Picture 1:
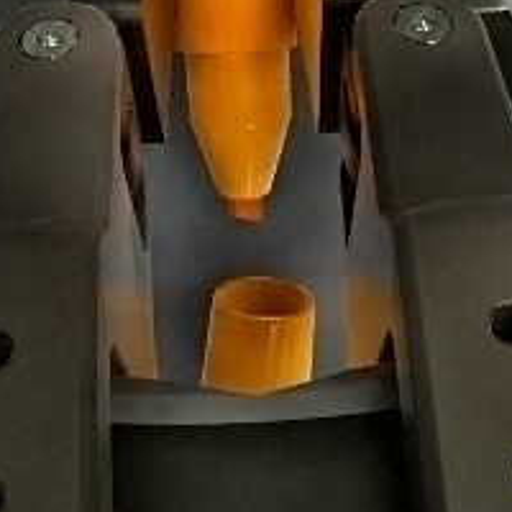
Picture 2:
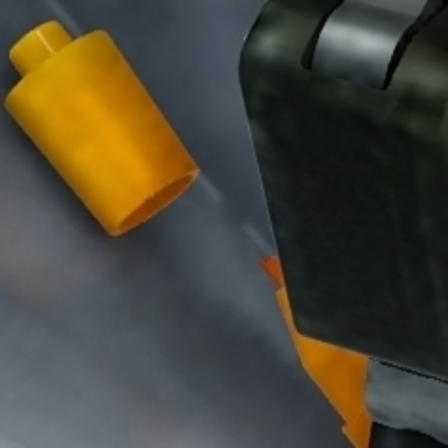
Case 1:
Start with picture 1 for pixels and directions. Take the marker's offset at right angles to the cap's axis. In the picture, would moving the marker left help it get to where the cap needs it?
No
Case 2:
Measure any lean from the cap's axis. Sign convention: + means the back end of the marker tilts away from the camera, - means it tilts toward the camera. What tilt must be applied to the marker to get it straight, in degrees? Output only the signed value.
-1.8
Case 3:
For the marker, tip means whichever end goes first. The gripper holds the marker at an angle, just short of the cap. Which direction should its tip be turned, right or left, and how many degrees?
Left, 7.4 degrees
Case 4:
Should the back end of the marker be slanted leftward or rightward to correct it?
It should be slanted rightward.
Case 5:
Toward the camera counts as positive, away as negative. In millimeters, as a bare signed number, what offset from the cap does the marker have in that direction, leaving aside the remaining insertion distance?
8.2
